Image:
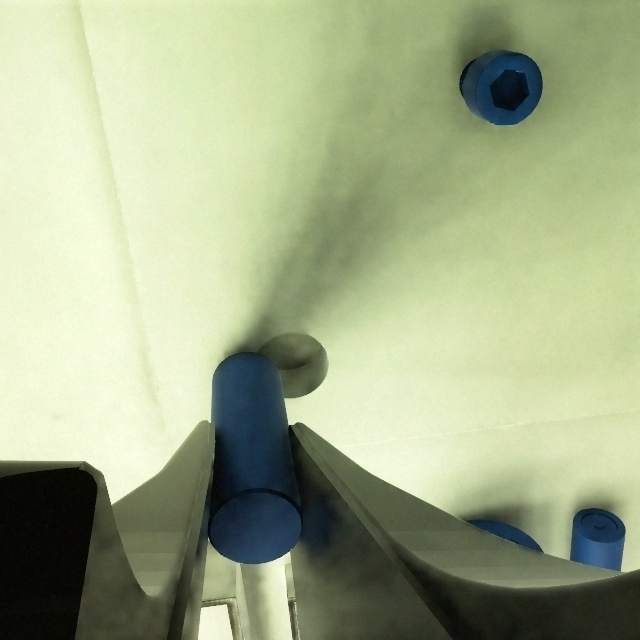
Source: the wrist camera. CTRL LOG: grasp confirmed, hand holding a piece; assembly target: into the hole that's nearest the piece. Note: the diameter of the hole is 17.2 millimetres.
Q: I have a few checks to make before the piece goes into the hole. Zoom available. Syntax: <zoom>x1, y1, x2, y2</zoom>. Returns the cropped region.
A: <zoom>100, 300, 400, 600</zoom>
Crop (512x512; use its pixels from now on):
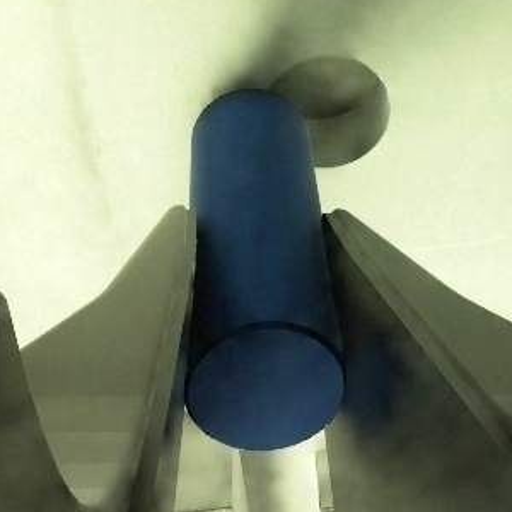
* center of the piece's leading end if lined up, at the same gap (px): (327, 119)
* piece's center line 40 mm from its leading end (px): (262, 329)
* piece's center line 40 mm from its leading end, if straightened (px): (255, 336)
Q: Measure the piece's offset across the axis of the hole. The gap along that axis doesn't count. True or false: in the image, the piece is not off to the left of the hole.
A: False
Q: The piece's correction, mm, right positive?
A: 10.5 mm
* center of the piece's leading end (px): (250, 139)
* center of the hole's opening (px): (326, 112)
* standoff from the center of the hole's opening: 1.7 mm
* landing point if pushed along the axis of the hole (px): (250, 132)
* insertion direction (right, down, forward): [-0.11, -0.42, 0.90]
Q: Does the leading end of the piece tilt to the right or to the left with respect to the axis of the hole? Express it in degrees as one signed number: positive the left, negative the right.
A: 1
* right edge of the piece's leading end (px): (308, 133)
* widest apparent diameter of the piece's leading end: 118 px
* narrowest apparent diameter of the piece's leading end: 102 px
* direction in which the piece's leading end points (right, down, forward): [-0.13, -0.40, 0.91]
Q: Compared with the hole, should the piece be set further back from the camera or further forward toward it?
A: Further forward
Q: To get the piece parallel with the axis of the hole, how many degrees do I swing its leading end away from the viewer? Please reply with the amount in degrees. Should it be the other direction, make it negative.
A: -1
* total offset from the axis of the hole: 10.7 mm
